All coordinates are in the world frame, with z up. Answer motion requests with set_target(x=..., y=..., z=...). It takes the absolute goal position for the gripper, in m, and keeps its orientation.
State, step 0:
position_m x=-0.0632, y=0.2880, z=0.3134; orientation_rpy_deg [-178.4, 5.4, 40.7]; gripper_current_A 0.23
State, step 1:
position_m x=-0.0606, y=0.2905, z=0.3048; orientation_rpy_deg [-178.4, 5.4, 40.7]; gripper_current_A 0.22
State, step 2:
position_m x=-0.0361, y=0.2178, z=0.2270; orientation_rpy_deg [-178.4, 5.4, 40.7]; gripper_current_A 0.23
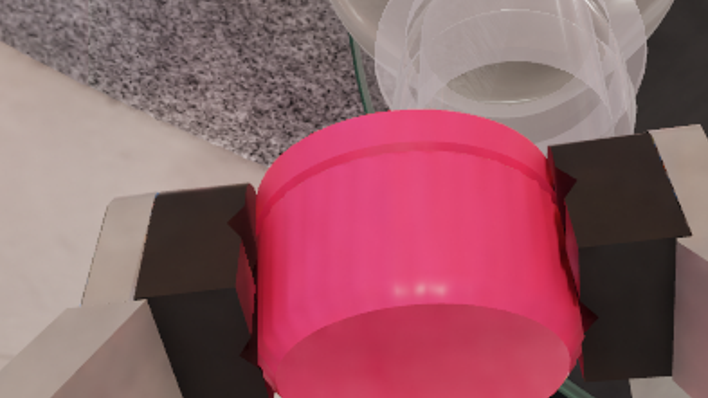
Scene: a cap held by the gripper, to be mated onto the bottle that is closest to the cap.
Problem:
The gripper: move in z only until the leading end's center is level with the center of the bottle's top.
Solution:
set_target(x=-0.0361, y=0.2178, z=0.2170)
